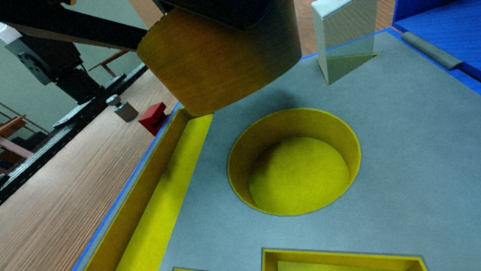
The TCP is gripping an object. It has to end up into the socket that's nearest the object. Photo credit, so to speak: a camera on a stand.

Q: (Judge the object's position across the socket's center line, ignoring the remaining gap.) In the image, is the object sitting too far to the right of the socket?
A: No

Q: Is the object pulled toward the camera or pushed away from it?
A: pushed

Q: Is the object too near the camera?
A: No

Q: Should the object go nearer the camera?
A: Yes

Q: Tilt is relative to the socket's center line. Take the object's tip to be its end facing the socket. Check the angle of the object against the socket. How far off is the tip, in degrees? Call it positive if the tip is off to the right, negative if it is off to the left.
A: +2°

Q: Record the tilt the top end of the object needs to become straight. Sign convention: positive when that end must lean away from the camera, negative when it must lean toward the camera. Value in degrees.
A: -16°
